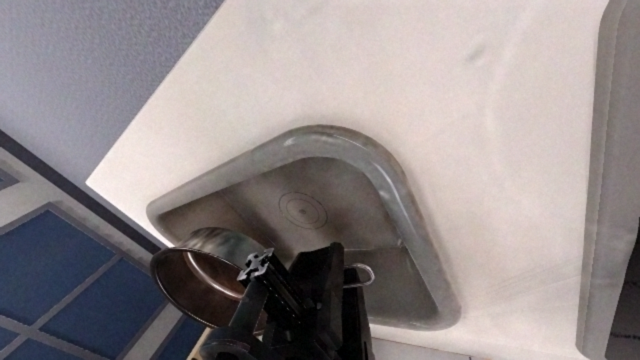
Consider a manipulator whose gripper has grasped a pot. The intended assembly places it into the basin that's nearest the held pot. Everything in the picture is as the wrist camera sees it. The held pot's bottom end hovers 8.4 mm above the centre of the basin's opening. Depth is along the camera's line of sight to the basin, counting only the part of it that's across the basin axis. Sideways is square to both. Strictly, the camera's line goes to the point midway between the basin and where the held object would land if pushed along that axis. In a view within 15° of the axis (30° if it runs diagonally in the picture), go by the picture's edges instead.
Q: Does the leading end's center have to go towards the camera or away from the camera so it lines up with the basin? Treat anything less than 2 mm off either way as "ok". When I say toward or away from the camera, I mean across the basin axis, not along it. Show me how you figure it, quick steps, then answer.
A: Leading end at (235, 265), basin at (273, 266)
Gap along the axis ≈ 8.4 mm
Pushed straight in, it lands at (241, 256)
Its miss has a component of 6.4 px away from the camera
Scale that way ≈ 0.46 px/mm
Offset = 6.4 / 0.46 = 13.9 mm
Answer: Towards
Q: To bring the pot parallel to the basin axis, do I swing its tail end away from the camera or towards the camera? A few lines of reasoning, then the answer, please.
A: If it were straight, the pot would be seen about 73° from end-on
It's seen about 61° from end-on
Its tail end leans 73 - 61 = 12° towards the camera, so its leading end points away from the camera
Answer: Away
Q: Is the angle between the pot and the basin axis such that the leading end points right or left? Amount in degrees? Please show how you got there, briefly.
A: Leading end at (235, 265)
20 mm back along its center line: (220, 287)
If it were straight, that would be at (219, 289)
The difference has a component of 0.3 px right
At about 1.33 px/mm, that's 0.3 / 1.33 = 0.2 mm
Its tail end leans asin(0.2 / 20) = 1° that way, so its leading end points left
Answer: 1° left
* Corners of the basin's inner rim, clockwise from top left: (143, 218), (352, 133), (453, 332), (252, 303)
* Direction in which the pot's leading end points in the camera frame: [0.21, -0.48, 0.85]
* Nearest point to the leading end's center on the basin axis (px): (268, 276)
